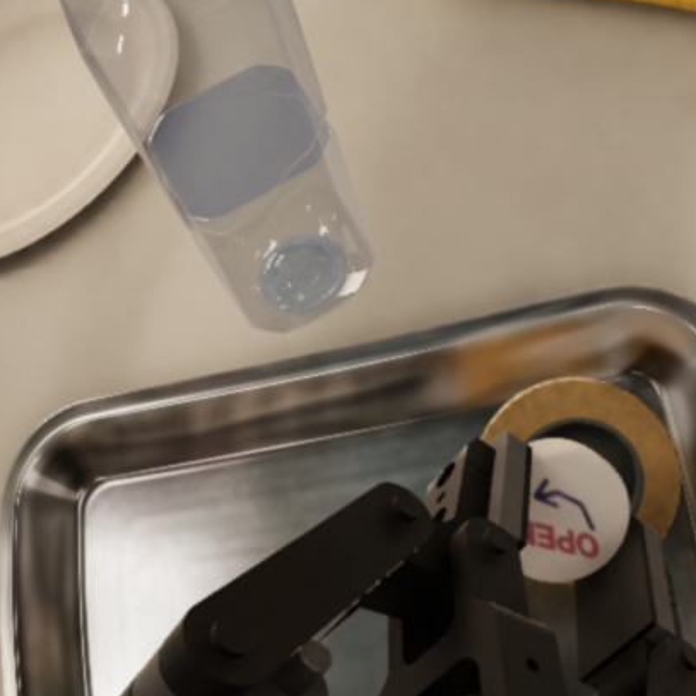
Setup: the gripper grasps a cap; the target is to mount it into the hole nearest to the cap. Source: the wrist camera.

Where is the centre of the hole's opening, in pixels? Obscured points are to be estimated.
(576, 484)
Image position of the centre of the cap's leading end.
(549, 504)
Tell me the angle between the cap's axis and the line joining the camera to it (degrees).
23 degrees
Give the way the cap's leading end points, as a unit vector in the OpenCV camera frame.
[-0.21, -0.05, 0.98]
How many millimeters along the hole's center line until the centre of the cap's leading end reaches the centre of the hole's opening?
Can't tell exactly when looking along the axis: probably 15 to 40 mm. A side view would help.
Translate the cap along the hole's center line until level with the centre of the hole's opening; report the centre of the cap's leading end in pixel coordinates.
(544, 481)
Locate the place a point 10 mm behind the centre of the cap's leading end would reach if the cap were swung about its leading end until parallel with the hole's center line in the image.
(550, 512)
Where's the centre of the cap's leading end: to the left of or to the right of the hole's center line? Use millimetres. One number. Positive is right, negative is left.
-9
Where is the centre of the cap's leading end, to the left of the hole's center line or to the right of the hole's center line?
Left
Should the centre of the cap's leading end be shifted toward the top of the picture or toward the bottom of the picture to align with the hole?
Down
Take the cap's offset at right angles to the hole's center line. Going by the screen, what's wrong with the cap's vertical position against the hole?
It's high
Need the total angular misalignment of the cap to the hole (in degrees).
15 degrees
